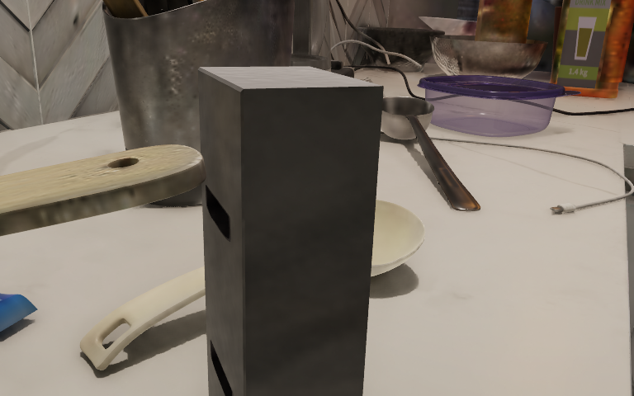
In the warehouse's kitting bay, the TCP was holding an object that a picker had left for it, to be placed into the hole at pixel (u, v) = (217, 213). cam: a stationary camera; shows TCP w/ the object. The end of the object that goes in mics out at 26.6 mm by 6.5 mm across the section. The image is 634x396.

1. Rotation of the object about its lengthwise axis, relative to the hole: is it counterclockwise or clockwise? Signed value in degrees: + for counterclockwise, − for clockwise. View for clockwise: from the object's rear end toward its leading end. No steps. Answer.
-2
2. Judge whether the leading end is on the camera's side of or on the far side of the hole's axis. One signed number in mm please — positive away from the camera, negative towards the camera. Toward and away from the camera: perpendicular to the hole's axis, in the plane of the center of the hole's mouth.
-16.2
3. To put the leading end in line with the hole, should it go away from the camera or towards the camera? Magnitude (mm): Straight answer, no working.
away, 16.2 mm
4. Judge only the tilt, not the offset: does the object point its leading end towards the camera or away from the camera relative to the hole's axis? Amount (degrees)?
away, 1°
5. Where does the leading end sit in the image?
(201, 161)
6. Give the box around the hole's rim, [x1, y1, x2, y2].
[206, 188, 229, 238]
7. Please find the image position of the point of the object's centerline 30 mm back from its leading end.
(75, 190)
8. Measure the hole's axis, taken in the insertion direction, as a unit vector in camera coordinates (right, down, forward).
[0.92, -0.09, 0.37]
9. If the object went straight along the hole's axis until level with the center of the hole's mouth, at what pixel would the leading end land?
(225, 160)
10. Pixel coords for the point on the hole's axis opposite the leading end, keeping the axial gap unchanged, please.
(195, 215)
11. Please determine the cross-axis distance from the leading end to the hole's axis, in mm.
21.4 mm
